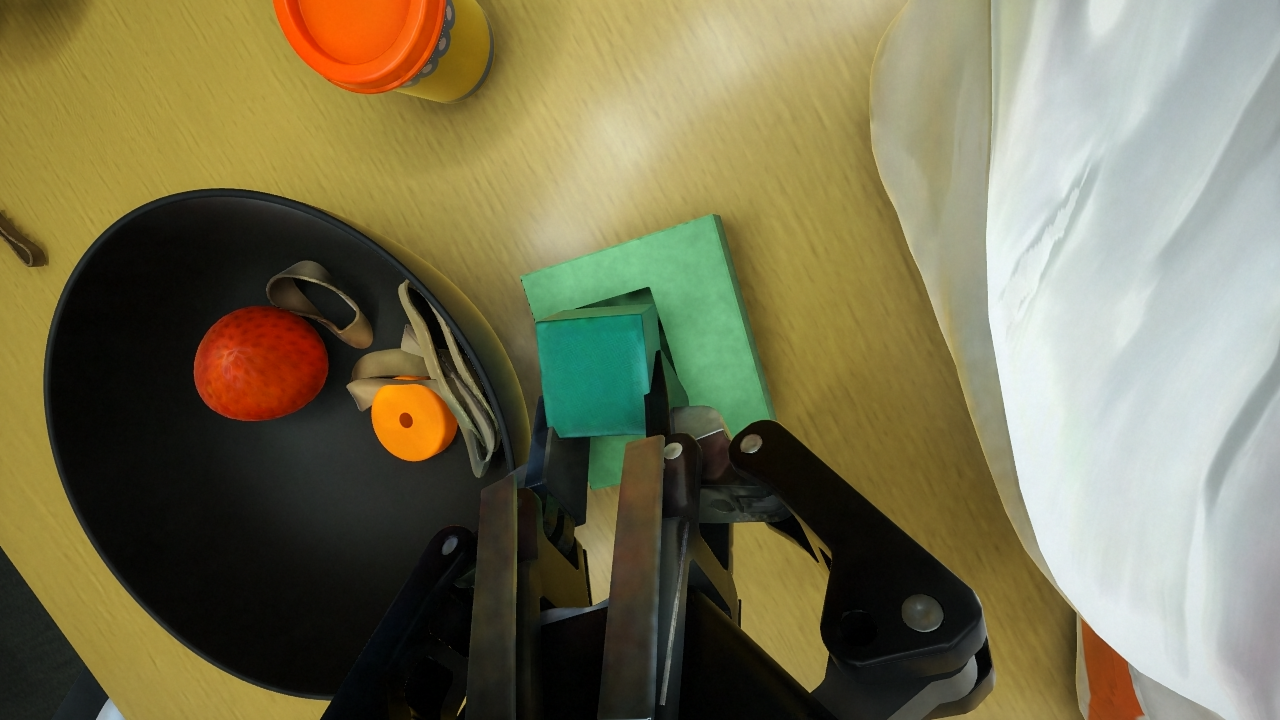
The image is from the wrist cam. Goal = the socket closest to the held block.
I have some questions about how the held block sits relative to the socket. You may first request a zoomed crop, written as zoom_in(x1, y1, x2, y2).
zoom_in(460, 230, 740, 510)
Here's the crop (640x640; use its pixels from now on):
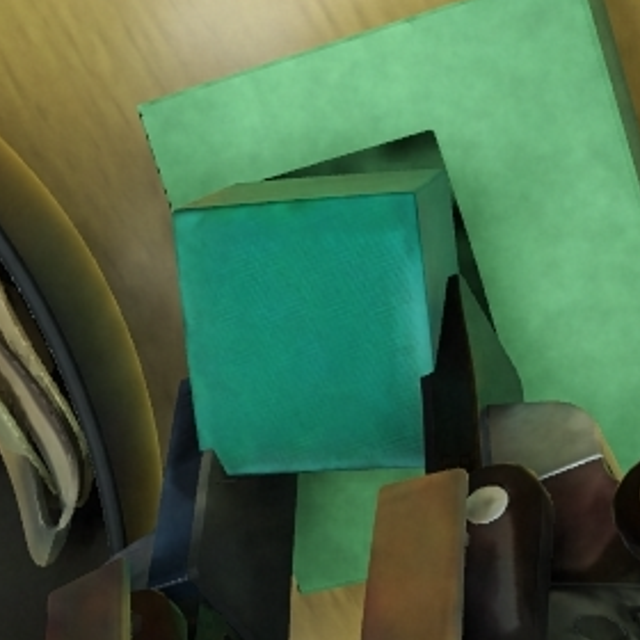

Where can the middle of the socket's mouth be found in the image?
(362, 284)

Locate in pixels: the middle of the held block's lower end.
(352, 298)

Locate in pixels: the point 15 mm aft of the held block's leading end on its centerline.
(322, 323)

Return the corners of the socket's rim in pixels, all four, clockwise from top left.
(215, 193), (435, 127), (511, 377), (293, 431)

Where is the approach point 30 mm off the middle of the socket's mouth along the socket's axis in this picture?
(302, 335)

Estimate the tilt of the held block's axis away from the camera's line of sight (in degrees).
19

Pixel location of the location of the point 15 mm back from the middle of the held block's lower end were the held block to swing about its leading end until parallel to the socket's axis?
(323, 323)

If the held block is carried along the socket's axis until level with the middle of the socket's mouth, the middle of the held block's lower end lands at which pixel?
(363, 288)

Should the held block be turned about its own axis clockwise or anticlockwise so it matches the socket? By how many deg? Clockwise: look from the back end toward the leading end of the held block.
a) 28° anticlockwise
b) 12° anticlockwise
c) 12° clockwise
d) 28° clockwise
b

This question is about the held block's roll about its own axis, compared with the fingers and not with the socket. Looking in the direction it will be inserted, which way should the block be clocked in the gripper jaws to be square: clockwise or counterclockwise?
Counterclockwise

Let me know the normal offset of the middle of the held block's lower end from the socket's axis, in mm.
1
